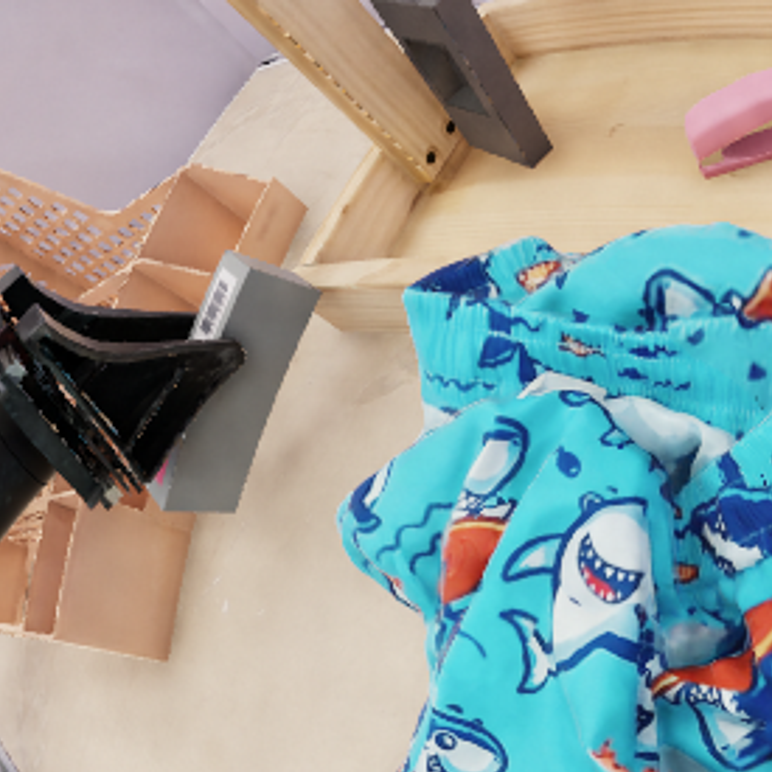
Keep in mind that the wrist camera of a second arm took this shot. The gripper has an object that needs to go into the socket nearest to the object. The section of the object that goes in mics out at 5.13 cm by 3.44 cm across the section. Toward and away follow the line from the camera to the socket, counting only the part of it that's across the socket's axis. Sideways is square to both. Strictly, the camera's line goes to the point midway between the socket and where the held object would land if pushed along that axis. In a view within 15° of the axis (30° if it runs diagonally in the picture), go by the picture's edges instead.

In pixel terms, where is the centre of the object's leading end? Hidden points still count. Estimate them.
[274, 270]

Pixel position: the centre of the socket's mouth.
[445, 76]

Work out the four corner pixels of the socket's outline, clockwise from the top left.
[403, 38], [444, 47], [488, 115], [447, 102]

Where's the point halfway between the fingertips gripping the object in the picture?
[217, 317]

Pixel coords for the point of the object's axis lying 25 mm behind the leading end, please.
[252, 315]

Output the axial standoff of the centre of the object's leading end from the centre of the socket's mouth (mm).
128

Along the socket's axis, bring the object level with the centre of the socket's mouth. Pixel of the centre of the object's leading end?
[441, 77]

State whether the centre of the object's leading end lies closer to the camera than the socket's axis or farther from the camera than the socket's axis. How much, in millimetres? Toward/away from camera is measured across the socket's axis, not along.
Unclear from this view: probably between 2 mm closer and 16 mm farther. I'd look again from closer, or from another side.

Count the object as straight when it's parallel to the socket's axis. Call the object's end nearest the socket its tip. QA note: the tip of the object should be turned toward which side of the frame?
Right

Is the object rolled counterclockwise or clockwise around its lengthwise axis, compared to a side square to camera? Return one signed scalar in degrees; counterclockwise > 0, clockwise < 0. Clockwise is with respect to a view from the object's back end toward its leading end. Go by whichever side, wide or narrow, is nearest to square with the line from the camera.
-33

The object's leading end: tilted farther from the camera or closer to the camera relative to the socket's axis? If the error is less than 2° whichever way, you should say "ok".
Closer
